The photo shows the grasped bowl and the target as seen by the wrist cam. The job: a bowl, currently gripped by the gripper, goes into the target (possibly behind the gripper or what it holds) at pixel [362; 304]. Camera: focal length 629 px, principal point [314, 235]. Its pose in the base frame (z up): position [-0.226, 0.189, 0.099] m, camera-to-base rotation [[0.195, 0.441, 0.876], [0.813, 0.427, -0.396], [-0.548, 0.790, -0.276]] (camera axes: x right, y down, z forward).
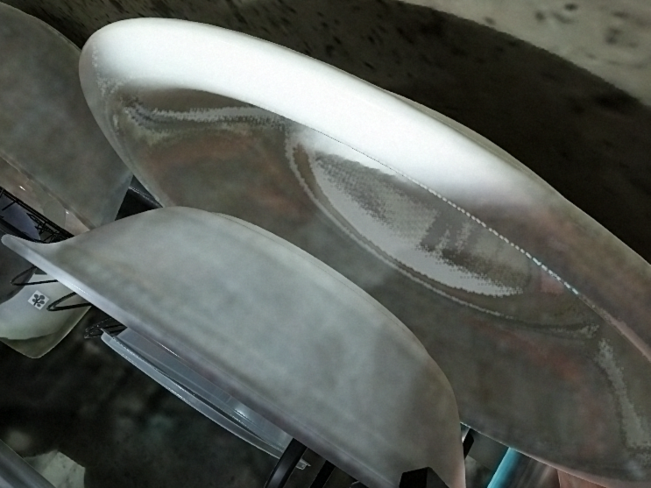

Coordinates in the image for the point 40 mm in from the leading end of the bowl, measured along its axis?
[248, 390]
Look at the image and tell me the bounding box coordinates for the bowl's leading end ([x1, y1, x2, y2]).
[200, 209, 433, 368]
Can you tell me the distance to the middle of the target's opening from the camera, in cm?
20.5 cm
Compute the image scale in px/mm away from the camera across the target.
0.7
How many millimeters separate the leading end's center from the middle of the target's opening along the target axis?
2 mm
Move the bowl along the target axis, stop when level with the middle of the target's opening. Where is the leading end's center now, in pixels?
[315, 288]
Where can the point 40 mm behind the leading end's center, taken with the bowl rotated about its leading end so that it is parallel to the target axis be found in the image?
[247, 389]
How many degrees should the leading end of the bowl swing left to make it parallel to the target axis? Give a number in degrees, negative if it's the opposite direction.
-1
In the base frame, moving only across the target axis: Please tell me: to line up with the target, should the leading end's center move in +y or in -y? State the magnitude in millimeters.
+y, 22 mm
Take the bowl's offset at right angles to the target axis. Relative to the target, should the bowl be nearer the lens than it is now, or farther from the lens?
Nearer
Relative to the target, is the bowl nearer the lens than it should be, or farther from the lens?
Farther
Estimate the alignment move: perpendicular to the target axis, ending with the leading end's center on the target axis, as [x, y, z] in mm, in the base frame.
[-13.1, 21.9, 0.0]
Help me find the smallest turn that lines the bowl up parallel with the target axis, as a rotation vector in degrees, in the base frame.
[1, -1, 0]
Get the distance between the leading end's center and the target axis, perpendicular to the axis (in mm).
26 mm
